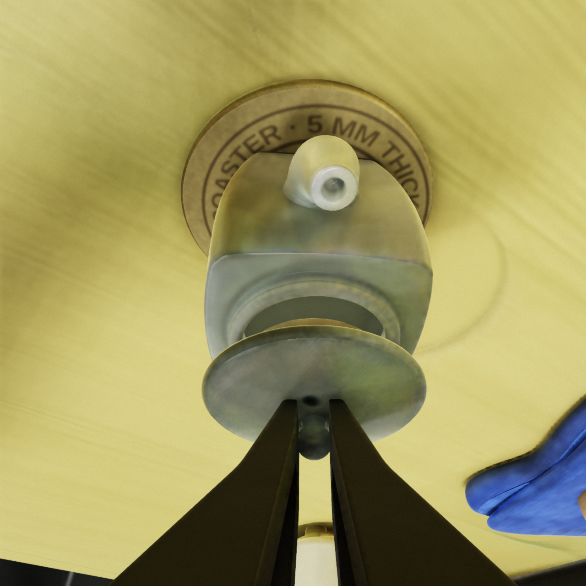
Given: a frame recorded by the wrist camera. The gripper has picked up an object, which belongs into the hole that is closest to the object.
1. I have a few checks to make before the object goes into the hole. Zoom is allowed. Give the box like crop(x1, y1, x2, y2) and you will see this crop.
crop(120, 160, 450, 490)
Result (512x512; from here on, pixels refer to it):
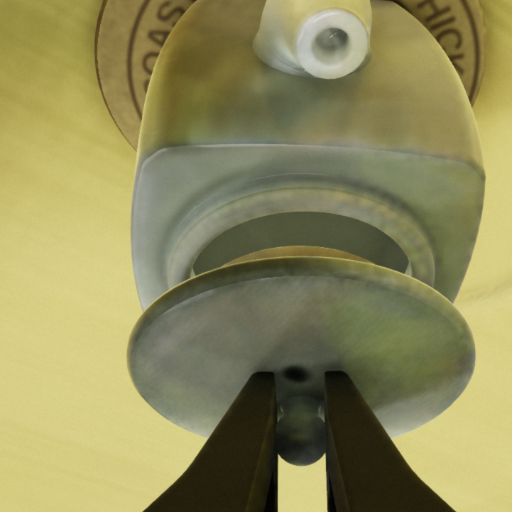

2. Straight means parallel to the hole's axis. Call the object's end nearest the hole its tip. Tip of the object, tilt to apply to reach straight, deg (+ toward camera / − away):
-2.0°

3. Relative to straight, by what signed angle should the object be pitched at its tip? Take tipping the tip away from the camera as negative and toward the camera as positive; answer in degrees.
-2.0°

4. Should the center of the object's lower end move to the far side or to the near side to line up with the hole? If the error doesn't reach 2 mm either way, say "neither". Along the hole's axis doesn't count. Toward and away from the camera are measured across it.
Far side

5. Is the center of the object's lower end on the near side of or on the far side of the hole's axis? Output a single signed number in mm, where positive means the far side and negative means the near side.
-3.2
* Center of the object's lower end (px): [298, 312]
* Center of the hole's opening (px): [301, 292]
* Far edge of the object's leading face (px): [300, 368]
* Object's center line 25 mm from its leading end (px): [301, 451]
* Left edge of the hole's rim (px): [188, 295]
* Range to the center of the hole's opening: 13.7 cm
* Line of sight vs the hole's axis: 51.7°
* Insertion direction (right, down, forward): [0.01, -0.71, 0.70]
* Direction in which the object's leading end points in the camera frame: [0.01, -0.73, 0.68]
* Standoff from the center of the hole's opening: 6.7 mm
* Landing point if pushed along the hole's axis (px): [297, 281]
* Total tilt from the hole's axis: 2.0°
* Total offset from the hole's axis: 3.3 mm
